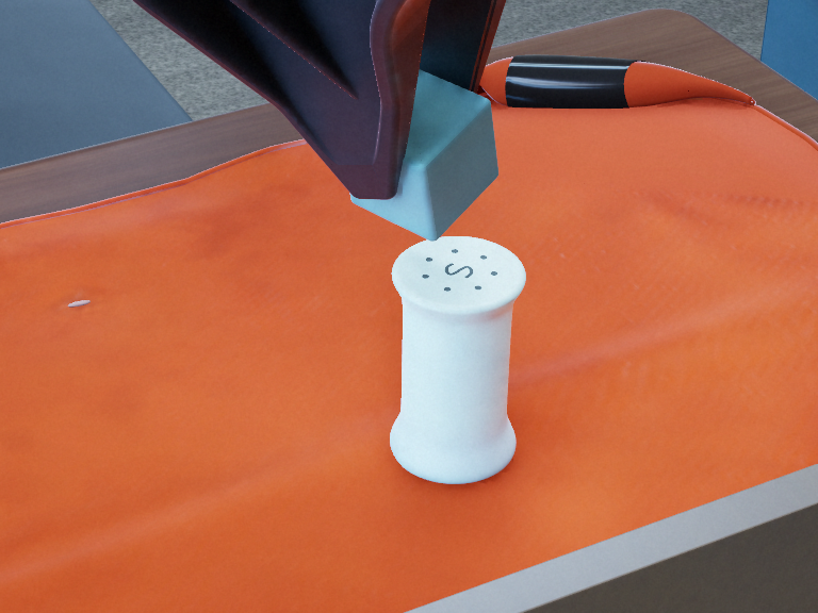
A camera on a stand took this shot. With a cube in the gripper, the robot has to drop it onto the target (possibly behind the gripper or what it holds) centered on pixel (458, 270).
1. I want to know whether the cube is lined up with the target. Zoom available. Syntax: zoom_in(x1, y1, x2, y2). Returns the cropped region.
zoom_in(300, 0, 650, 350)
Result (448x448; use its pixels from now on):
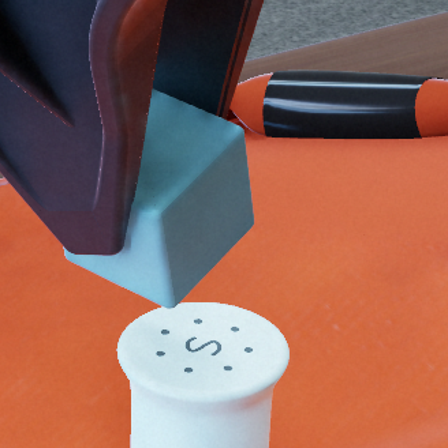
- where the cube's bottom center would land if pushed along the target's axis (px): [158, 330]
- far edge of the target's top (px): [204, 298]

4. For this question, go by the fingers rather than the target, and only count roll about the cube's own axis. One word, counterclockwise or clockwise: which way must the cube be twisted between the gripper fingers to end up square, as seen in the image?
counterclockwise

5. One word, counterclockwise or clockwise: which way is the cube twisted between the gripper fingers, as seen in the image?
clockwise
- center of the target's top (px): [203, 346]
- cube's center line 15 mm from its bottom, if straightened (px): [162, 165]
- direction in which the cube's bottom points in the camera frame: [0.12, 0.65, 0.75]
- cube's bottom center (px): [160, 243]
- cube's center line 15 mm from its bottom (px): [150, 179]
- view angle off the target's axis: 56°
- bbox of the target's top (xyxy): [117, 299, 289, 395]

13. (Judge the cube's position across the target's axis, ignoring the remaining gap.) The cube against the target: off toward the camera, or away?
away

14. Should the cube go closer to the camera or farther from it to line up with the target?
Closer

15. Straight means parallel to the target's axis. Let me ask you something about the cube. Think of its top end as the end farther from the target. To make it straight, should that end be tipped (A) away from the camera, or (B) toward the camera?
A

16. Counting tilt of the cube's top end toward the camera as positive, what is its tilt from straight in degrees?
14°
